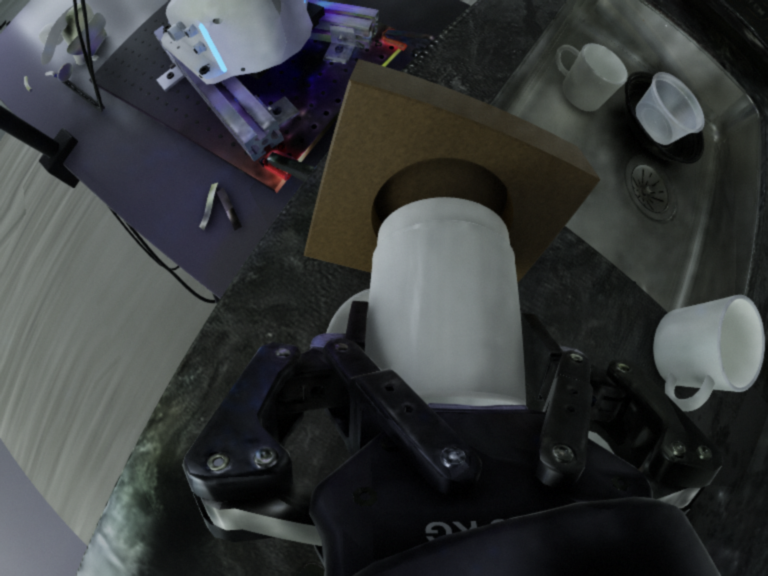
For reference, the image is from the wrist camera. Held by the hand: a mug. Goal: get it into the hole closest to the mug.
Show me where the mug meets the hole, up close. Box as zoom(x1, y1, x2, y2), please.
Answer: zoom(300, 180, 640, 520)
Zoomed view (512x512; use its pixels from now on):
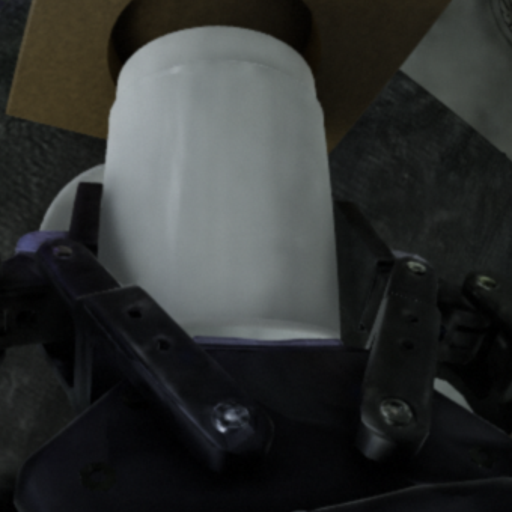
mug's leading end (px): (215, 89)
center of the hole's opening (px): (215, 60)
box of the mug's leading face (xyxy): [118, 23, 313, 138]
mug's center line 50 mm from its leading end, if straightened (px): (225, 209)
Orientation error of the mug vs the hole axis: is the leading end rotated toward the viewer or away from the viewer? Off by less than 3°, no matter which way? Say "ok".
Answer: toward
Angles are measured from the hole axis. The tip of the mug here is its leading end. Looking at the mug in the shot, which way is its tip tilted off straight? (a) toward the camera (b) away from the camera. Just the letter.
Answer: a
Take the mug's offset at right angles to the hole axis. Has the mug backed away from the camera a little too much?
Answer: Yes
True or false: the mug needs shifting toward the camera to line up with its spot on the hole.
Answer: True
